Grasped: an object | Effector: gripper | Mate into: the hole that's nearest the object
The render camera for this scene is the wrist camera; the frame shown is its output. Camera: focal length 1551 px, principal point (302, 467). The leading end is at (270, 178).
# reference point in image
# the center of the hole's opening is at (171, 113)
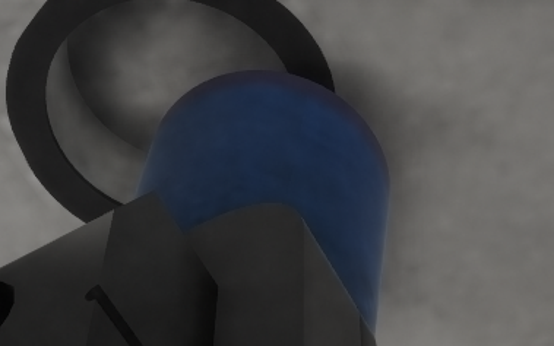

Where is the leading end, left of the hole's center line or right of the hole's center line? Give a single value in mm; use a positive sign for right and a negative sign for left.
7.4

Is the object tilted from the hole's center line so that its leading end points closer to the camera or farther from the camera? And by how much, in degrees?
closer, 1°

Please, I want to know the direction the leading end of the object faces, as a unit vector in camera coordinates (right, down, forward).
[0.10, -0.66, 0.74]

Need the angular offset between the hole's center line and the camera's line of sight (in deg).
30°

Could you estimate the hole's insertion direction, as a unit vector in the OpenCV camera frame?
[0.08, -0.66, 0.75]

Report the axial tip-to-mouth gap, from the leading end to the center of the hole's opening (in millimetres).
4.8 mm

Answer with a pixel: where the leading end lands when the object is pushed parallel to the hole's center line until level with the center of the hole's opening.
(277, 142)

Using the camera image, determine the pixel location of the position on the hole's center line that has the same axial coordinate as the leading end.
(160, 149)
